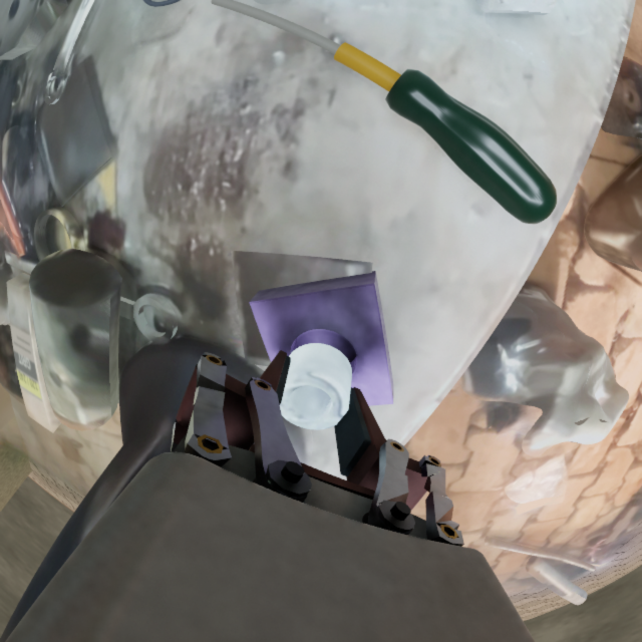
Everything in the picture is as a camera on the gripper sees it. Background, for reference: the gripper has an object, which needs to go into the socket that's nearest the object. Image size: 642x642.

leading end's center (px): [318, 371]
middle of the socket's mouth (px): [323, 358]
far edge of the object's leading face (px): [311, 395]
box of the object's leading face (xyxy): [285, 343, 351, 397]
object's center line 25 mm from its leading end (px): [311, 400]
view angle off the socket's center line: 37°
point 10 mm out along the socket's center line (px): [320, 368]
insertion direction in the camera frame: [0.18, -0.48, 0.86]
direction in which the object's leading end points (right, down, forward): [0.14, -0.45, 0.88]
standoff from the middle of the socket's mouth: 13 mm
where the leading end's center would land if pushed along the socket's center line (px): [322, 359]
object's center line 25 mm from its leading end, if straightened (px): [309, 401]
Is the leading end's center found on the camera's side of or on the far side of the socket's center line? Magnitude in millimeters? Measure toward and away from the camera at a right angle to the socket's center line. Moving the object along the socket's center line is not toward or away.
far side, 1 mm
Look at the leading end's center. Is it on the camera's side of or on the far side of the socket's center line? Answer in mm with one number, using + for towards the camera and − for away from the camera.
-1
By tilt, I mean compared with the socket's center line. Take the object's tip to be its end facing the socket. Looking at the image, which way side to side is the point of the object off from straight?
Left
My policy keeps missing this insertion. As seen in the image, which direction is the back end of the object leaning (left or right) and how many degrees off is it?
Right, 2 degrees
